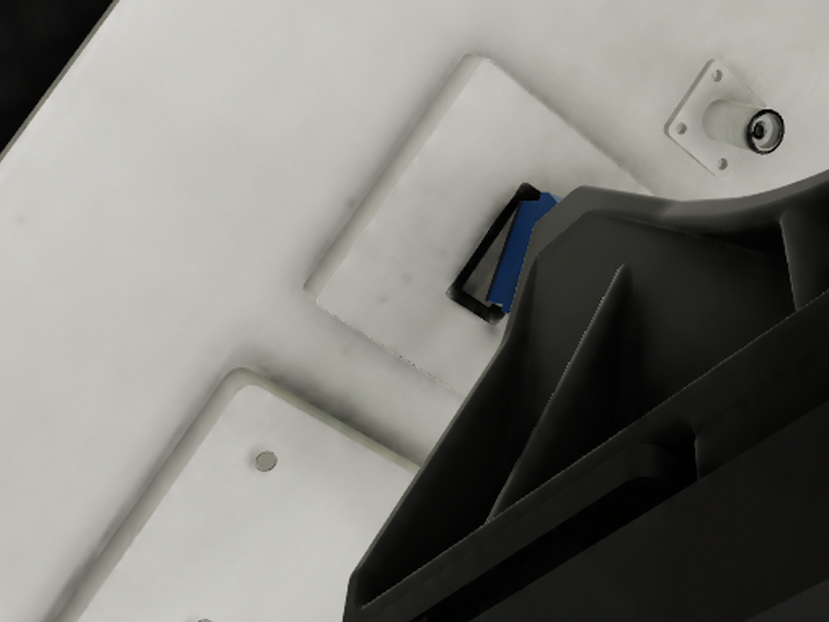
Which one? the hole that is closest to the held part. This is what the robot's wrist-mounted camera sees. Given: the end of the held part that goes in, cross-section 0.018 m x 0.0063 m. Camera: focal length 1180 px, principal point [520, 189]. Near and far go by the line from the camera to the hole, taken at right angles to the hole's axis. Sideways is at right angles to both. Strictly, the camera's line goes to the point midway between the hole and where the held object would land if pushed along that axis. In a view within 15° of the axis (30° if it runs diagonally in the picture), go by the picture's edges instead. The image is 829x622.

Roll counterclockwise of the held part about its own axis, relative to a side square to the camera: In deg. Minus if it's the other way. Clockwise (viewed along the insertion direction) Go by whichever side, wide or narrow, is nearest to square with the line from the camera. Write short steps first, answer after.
Across its leading end, its midline runs from [500, 306] to [534, 206]
Square to the camera, that would run from [510, 308] to [525, 204]
So it's rolled about 12° clockwise
Final answer: -12

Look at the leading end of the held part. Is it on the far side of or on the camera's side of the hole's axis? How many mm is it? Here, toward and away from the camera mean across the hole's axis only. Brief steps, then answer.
Leading end at [517, 256], hole at [507, 253]
Gap along the axis ≈ 4.5 mm
Pushed straight in, it lands at [506, 249]
Its miss has a component of 2.6 px towards the camera
Scale that way ≈ 5.02 px/mm
Offset = 2.6 / 5.02 = 0.5 mm
Final answer: 0.5 mm to the camera's side

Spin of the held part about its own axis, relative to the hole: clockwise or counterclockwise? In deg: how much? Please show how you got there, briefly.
Across its leading end, its midline runs from [500, 306] to [534, 206]
Matched to the hole, that would run from [491, 301] to [543, 211]
So it's rolled about 12° counterclockwise
Final answer: 12° counterclockwise

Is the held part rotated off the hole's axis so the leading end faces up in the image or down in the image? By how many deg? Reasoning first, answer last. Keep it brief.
Leading end at [517, 256]
10 mm back along its center line: [544, 260]
If it were straight, that would be at [543, 271]
The difference has a component of 10.1 px up in the image
At about 6.13 px/mm, that's 10.1 / 6.13 = 1.6 mm
Its tail end leans asin(1.6 / 10) = 9° that way, so its leading end points down in the image
Final answer: 9° down
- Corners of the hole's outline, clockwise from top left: [523, 197], [552, 219], [491, 309], [460, 289]
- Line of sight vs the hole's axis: 29°
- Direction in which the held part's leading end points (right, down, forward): [-0.44, -0.01, 0.90]
